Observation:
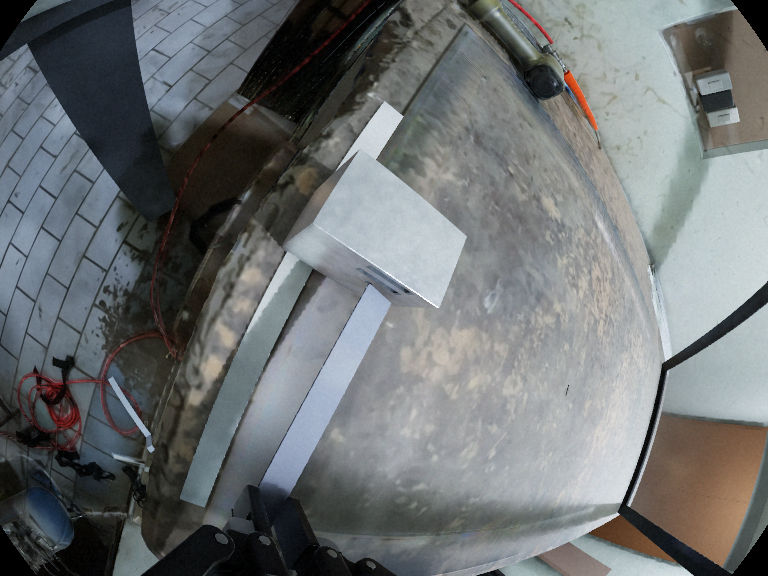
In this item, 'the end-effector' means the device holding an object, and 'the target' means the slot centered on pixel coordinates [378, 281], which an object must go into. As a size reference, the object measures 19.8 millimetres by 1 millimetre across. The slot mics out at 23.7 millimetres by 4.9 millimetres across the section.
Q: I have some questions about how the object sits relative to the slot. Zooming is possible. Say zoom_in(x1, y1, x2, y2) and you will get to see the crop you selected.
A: zoom_in(250, 210, 450, 410)
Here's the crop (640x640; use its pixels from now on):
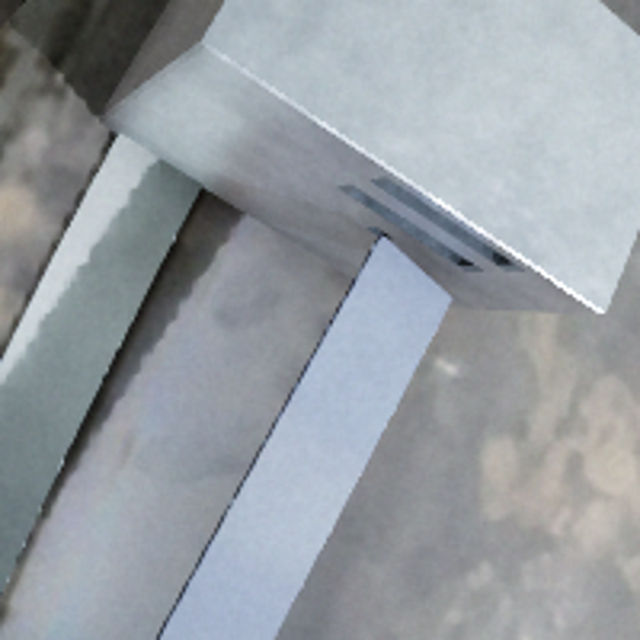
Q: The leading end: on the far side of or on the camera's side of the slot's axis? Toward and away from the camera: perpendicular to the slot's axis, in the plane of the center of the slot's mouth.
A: far side
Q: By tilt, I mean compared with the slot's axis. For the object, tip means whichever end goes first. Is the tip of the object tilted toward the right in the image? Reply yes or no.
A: yes
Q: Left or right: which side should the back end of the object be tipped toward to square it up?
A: Right
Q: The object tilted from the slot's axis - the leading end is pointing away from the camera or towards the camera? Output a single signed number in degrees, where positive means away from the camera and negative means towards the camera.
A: 5
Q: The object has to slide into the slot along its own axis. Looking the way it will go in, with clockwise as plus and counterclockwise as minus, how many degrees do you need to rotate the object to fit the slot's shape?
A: -12°
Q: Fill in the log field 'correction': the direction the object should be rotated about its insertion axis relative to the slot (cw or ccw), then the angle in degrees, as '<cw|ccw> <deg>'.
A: ccw 12
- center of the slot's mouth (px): [412, 230]
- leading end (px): [416, 267]
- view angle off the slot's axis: 74°
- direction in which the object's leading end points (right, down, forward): [0.44, -0.82, 0.35]
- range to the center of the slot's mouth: 16.1 cm
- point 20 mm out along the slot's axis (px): [359, 340]
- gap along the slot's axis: 2.7 mm
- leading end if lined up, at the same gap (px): [405, 244]
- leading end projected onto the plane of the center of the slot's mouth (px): [423, 253]
